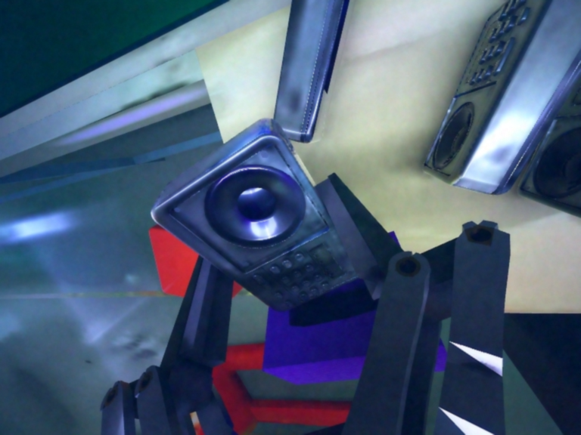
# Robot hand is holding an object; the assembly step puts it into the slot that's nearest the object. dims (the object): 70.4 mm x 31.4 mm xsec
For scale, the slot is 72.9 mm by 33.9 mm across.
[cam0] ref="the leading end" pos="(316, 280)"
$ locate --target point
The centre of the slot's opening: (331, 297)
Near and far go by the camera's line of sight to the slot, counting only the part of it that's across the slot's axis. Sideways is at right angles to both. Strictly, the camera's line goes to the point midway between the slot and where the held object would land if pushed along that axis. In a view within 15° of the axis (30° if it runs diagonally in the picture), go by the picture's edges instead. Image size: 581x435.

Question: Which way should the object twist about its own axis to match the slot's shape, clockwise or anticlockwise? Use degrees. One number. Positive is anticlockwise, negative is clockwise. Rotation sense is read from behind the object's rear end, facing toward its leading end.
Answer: -11.1
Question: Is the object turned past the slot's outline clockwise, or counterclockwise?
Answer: counterclockwise
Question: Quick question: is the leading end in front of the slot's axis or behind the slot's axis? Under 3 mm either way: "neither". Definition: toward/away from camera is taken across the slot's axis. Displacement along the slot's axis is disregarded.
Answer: behind
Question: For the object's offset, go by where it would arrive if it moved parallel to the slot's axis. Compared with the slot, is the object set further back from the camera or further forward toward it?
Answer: Further back
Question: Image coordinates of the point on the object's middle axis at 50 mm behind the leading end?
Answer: (279, 240)
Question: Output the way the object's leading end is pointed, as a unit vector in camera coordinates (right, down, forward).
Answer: [0.51, 0.65, 0.56]
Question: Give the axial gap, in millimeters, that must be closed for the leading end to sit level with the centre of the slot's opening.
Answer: 14.9 mm
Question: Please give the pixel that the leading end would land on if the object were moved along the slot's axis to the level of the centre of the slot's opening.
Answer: (325, 289)
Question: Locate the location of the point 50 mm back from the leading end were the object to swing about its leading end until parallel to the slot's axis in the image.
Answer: (279, 241)
